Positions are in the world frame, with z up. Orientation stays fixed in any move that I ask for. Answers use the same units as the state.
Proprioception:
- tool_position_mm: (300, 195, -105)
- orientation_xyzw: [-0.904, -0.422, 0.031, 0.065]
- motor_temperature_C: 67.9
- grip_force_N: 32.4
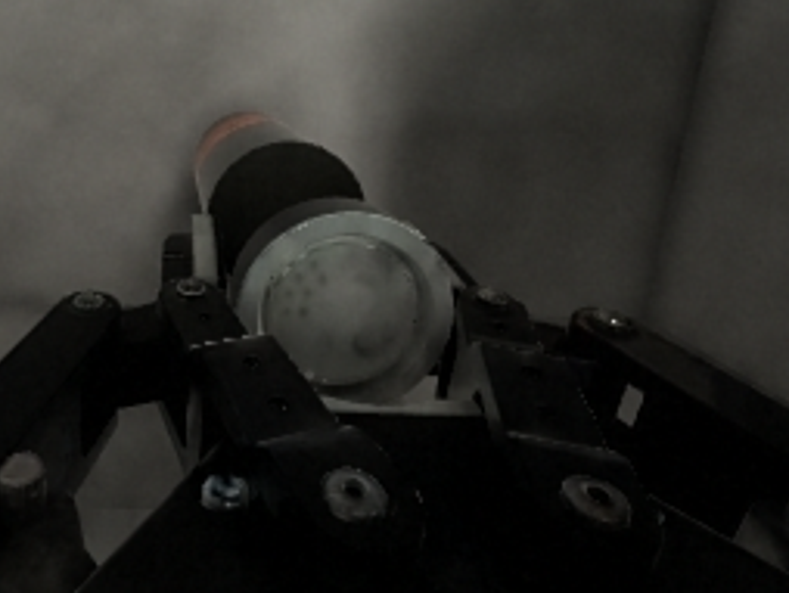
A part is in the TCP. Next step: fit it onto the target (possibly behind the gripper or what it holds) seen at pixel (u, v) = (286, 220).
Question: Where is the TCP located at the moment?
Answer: (300, 195, -105)
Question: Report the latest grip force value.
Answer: 32.4 N
